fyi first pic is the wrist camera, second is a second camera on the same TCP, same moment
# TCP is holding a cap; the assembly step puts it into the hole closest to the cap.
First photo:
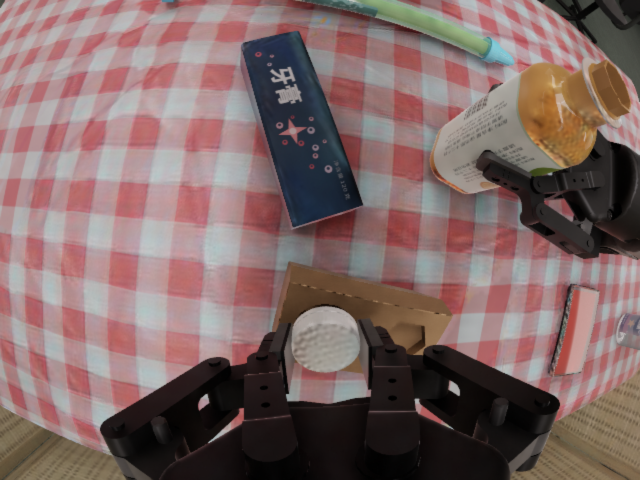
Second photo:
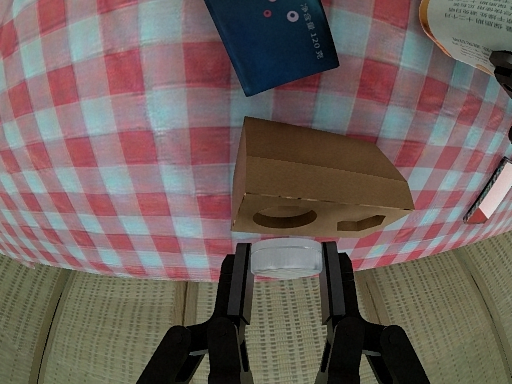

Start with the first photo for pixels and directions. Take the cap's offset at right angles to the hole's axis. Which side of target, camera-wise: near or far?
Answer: Near.
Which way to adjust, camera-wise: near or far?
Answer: Far.
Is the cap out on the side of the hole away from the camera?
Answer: No
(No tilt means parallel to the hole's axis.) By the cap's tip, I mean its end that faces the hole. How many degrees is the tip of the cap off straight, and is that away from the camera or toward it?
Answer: 2°, away from the camera
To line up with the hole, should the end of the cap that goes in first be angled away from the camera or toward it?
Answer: toward
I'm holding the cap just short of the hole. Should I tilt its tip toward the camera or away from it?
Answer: Toward the camera.
